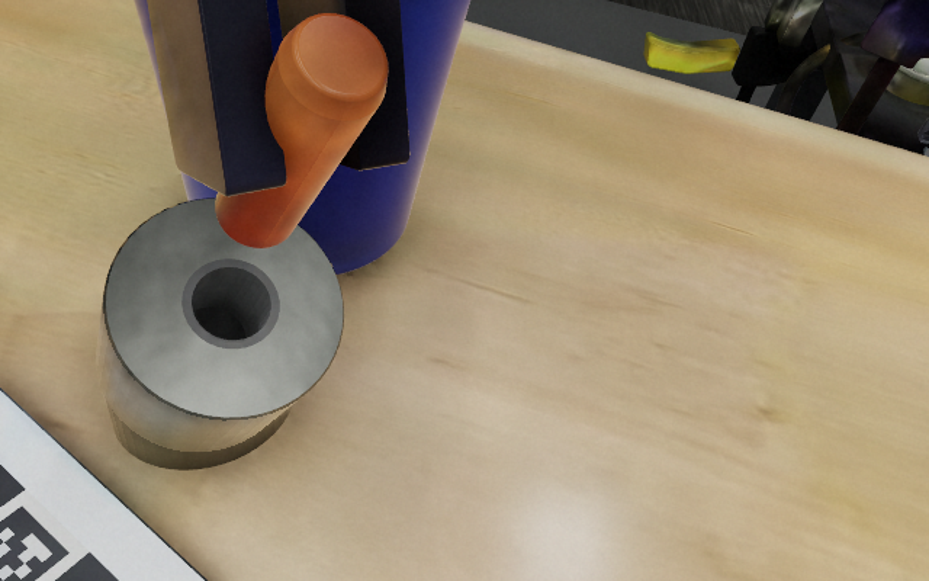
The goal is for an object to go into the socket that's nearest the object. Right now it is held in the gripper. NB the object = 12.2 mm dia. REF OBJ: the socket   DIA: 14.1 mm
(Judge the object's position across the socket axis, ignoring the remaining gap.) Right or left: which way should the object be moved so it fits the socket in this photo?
right
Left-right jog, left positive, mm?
-4 mm
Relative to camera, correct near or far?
Near
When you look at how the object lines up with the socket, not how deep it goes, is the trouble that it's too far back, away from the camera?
Yes
